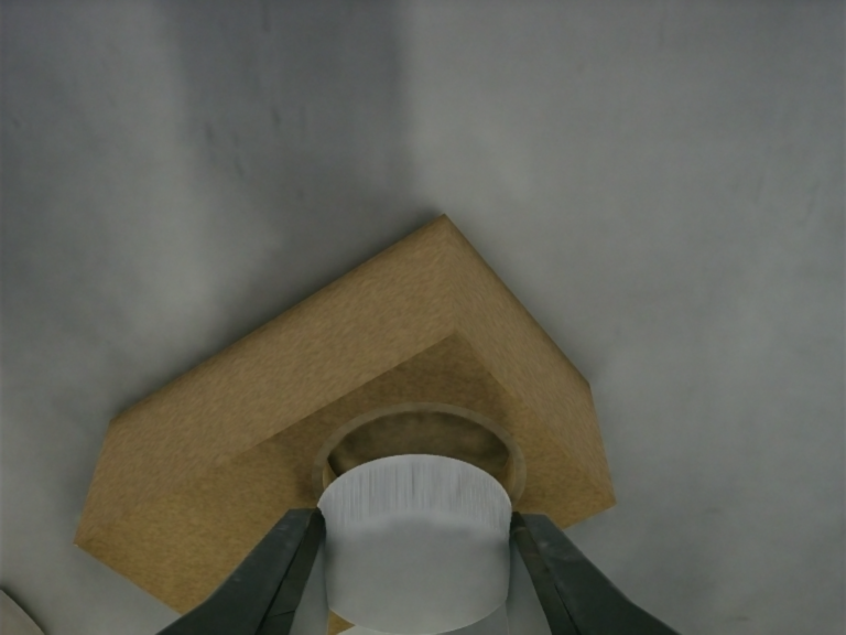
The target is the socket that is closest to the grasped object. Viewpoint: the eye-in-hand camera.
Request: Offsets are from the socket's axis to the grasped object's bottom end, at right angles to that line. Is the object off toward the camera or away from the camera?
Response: toward the camera
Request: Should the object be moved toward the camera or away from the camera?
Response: away from the camera
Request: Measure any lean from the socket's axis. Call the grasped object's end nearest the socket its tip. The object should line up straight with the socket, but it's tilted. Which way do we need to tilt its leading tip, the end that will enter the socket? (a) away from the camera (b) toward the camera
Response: a
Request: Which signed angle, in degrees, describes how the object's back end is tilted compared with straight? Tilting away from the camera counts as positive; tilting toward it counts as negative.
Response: +4°
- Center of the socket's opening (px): (419, 480)
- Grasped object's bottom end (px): (413, 516)
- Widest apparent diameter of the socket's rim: 193 px
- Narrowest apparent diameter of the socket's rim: 130 px
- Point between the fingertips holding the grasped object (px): (415, 502)
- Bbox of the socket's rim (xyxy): [322, 410, 515, 541]
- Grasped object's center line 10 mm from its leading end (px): (415, 576)
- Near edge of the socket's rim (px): (417, 410)
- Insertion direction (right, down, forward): [-0.03, -0.63, 0.78]
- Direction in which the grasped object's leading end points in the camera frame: [-0.03, -0.68, 0.74]
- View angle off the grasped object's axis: 54°
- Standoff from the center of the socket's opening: 8 mm
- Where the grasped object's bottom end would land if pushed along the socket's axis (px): (412, 476)
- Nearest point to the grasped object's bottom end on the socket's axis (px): (420, 519)
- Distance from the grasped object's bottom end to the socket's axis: 1 mm
